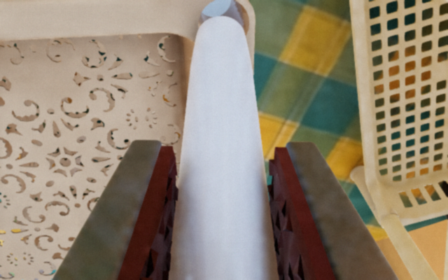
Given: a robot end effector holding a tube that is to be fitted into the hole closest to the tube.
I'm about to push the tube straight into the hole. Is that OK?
Not yet. Tilt the tube's tail end 8° right and 6° to the near side, pivoting on its leading end. Shift the tube 2.3 mm right and 1.6 mm to the near side. Then slide it straight in.
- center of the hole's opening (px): x=223, y=24
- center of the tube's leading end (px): x=220, y=38
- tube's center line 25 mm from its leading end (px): x=221, y=84
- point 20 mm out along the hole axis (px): x=232, y=47
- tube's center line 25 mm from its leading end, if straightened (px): x=231, y=72
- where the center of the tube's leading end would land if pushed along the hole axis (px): x=218, y=32
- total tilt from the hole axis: 10°
